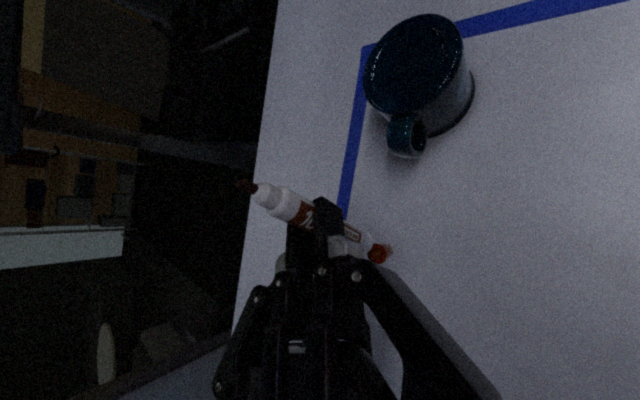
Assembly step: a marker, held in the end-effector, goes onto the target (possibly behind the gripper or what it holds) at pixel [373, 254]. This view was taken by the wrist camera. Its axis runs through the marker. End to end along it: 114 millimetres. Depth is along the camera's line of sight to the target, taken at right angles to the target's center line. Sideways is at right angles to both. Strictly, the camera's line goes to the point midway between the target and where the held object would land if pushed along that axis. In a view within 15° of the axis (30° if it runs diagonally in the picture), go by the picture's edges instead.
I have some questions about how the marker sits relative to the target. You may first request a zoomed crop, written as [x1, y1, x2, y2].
[310, 200, 410, 300]
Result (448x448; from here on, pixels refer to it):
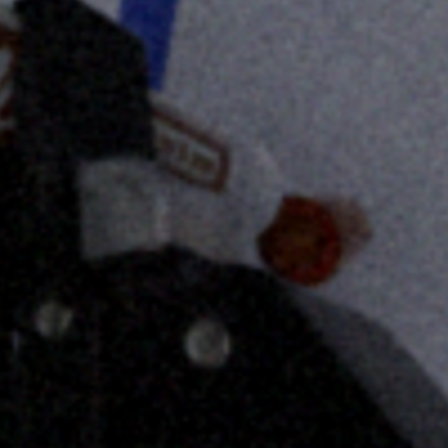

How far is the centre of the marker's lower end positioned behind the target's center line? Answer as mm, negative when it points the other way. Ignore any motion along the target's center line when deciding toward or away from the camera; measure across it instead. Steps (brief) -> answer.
Leading end at (237, 193), target at (285, 245)
Gap along the axis ≈ 28.2 mm
Pushed straight on, it lands at (303, 179)
Its miss has a component of 36.6 px toward the viewer
Scale that way ≈ 4.57 px/mm
Offset = 36.6 / 4.57 = 8.0 mm
Answer: -8.0

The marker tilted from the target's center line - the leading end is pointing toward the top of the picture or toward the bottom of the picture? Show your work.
Leading end at (237, 193)
50 mm back along its center line: (62, 106)
If it were straight, that would be at (70, 228)
The difference has a component of 120.8 px toward the top of the picture
At about 7.09 px/mm, that's 120.8 / 7.09 = 17.0 mm
Its back end leans asin(17.0 / 50) = 20° that way, so its leading end points toward the bottom of the picture
Answer: down

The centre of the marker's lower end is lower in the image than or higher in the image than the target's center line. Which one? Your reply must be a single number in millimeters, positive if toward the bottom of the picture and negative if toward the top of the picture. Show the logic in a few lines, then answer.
Leading end at (237, 193), target at (285, 245)
Gap along the axis ≈ 28.2 mm
Pushed straight on, it lands at (303, 179)
Its miss has a component of 59.6 px toward the top of the picture
Scale that way ≈ 5.17 px/mm
Offset = 59.6 / 5.17 = 11.5 mm
Answer: -11.5
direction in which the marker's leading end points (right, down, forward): [0.63, 0.38, 0.68]
